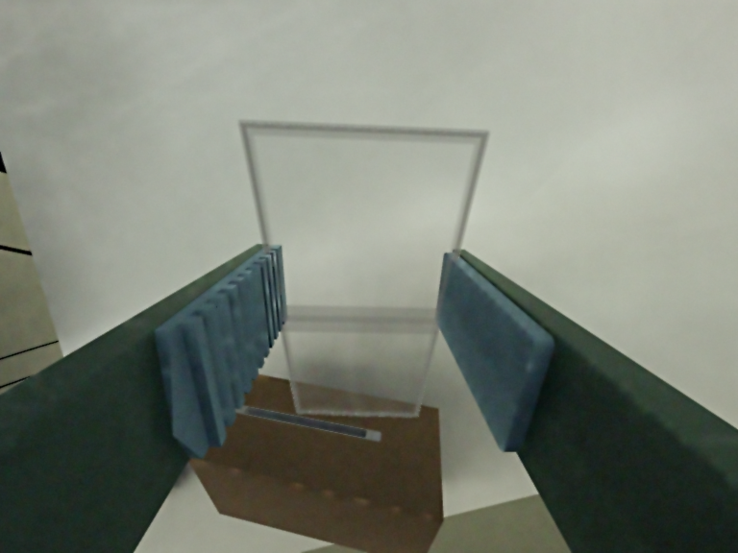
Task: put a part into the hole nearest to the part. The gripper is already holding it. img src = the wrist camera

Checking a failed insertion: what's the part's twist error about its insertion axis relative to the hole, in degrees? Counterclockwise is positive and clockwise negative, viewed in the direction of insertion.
10°
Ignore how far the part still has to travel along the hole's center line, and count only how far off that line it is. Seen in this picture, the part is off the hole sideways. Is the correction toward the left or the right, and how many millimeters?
Toward the left, 22.0 mm
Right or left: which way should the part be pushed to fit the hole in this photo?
It should be pushed to the left.
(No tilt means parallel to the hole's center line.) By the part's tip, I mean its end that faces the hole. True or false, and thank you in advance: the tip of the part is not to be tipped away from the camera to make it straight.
True
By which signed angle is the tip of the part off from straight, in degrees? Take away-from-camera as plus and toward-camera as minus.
+2°
